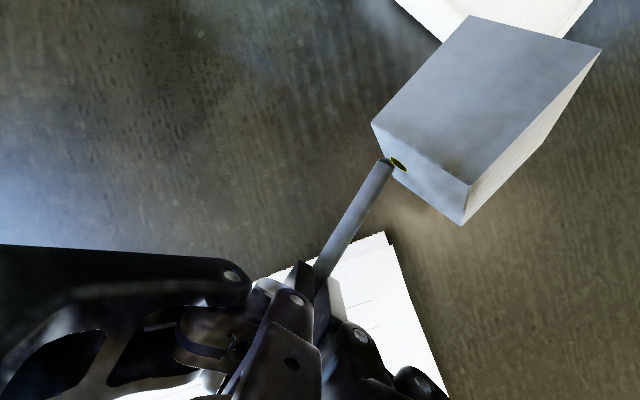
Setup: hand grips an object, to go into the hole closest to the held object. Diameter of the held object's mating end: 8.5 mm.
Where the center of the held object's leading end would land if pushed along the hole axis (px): (391, 157)
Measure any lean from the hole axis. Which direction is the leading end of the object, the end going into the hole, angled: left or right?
left
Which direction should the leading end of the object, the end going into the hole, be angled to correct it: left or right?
right
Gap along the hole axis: 1.0 mm
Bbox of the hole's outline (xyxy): [390, 157, 407, 171]
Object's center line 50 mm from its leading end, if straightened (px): (312, 241)
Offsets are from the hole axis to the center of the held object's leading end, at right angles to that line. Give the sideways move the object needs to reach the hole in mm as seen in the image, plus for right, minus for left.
+4.3 mm
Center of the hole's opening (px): (398, 164)
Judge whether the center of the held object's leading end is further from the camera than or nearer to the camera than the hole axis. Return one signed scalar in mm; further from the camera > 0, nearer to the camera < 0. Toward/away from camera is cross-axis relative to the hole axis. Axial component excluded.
0.1
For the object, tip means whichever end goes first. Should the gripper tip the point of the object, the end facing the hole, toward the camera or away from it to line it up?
Toward the camera
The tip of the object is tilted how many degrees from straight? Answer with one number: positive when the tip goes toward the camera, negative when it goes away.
-5°
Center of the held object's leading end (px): (389, 159)
